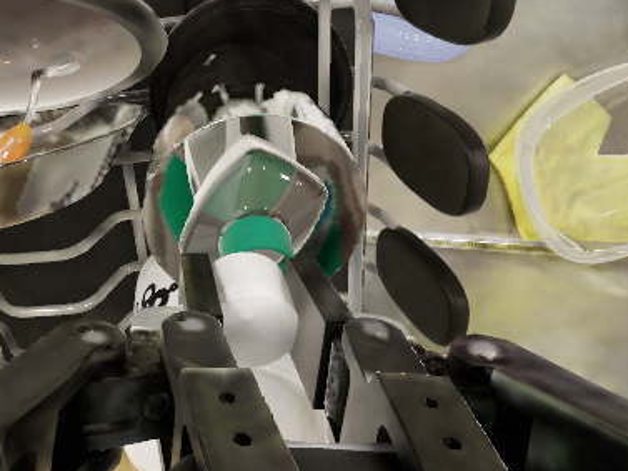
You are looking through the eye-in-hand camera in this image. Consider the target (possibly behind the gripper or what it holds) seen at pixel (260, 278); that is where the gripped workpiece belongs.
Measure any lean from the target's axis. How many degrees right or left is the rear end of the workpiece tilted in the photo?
5° right.

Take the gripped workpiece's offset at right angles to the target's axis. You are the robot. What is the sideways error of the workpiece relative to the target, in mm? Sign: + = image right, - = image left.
-5.4 mm
